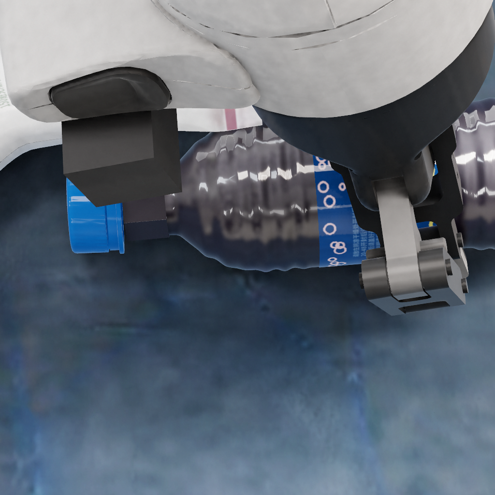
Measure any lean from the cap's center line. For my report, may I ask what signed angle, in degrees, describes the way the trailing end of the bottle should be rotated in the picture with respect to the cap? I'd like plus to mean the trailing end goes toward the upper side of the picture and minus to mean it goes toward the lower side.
-2°
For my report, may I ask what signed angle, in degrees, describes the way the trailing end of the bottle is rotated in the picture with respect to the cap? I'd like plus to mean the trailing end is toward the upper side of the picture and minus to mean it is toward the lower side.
+2°
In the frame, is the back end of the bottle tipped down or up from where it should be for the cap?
up
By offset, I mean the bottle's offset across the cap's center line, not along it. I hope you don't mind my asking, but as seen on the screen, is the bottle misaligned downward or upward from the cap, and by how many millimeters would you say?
Upward, 0.8 mm
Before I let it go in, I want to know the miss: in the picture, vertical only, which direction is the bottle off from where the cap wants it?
Up
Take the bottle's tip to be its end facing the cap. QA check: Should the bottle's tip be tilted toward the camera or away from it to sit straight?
The tip should be tilted 3° toward the camera.
